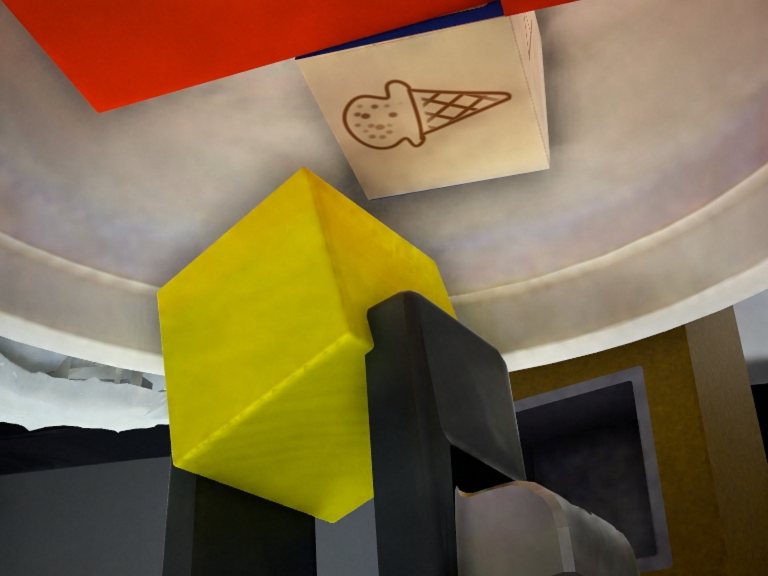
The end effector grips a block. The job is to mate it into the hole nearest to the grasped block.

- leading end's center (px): [386, 388]
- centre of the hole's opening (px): [563, 481]
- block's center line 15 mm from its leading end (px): [318, 352]
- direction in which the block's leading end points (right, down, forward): [0.63, 0.41, 0.67]
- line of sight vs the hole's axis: 32°
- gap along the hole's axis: 50 mm
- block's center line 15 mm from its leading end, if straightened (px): [318, 353]
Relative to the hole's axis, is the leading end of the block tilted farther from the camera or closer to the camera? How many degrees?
0°
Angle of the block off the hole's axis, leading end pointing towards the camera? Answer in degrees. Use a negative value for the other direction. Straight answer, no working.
0
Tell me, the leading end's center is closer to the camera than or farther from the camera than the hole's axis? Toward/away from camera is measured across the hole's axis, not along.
farther
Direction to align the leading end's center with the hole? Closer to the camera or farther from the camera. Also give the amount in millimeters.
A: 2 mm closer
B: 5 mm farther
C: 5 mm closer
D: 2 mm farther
A
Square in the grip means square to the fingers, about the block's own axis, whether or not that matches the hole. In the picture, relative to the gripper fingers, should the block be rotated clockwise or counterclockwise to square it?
It should be rotated clockwise.
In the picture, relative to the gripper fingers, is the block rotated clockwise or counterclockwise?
It's rotated counterclockwise.
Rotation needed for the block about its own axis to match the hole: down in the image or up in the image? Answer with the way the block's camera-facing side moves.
down
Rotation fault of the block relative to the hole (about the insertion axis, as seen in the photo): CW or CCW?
CCW
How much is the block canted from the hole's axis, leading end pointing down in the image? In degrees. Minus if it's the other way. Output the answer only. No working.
1
